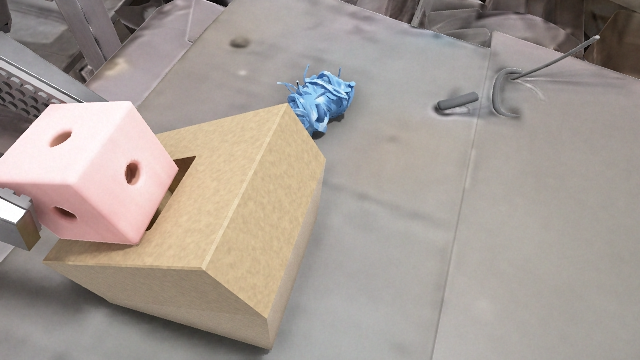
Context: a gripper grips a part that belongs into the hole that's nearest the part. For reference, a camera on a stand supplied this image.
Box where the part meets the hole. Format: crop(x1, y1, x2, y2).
crop(0, 50, 310, 360)
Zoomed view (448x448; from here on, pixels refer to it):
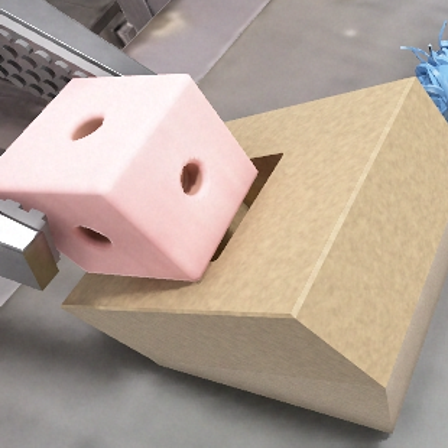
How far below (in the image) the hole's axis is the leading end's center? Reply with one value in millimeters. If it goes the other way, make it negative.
+6.7
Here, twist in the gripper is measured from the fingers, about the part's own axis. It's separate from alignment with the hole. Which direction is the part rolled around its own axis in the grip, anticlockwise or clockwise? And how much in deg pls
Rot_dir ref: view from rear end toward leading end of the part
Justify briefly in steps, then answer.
Across its leading end, its midline runs from (141, 278) to (208, 171)
Square in the fingers, that would run from (135, 277) to (213, 171)
So it's rolled about 7° anticlockwise
Final answer: 7 degrees anticlockwise
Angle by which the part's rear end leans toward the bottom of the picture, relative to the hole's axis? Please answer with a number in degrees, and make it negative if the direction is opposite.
-6
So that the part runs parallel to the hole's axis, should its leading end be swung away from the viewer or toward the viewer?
toward
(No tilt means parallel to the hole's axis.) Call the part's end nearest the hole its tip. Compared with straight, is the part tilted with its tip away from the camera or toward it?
It's tilted with its tip away from the camera.
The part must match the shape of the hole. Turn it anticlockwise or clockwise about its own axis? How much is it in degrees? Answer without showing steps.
5 degrees clockwise
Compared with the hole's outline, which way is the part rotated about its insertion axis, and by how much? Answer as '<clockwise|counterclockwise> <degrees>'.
counterclockwise 5
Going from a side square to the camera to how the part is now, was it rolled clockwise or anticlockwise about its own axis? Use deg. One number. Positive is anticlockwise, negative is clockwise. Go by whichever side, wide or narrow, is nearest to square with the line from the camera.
+31
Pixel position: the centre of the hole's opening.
(210, 208)
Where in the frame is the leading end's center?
(177, 221)
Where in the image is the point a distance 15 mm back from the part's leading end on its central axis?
(134, 177)
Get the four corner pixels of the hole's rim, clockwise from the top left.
(206, 166), (285, 152), (216, 261), (135, 264)
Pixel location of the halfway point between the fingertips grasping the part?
(96, 178)
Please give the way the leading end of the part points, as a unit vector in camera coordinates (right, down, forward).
[0.21, 0.64, 0.74]
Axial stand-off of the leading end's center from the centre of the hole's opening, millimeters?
4.3 mm
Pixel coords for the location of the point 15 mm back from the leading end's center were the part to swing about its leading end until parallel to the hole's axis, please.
(121, 177)
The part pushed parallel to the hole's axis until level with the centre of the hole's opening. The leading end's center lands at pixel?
(191, 232)
